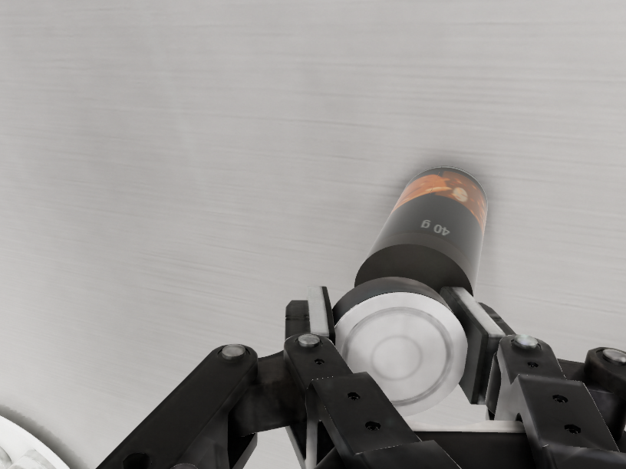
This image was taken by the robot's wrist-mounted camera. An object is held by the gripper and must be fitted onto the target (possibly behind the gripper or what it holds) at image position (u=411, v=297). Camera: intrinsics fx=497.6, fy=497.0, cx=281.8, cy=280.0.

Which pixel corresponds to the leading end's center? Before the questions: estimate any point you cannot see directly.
[388, 338]
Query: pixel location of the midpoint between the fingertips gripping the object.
[379, 309]
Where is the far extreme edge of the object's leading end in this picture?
[374, 393]
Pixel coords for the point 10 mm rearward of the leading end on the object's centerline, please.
[394, 354]
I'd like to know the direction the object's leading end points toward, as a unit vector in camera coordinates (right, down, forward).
[0.02, -0.35, 0.94]
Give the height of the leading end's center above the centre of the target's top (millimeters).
24.1 mm
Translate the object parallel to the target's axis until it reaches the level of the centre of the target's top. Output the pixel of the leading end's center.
[403, 298]
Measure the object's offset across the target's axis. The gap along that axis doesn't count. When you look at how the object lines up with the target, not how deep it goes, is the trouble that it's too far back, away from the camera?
Yes
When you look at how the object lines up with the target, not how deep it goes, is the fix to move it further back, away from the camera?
No
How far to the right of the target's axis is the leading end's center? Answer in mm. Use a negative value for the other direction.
-2.3
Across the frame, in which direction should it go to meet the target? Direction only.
right
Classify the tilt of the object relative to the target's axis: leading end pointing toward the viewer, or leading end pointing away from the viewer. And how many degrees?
Away, 15°
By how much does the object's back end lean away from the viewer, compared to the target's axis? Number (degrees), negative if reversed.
-15
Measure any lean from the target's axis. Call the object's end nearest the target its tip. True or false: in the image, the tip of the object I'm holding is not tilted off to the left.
False
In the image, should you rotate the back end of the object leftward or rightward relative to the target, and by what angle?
Leftward, 19°
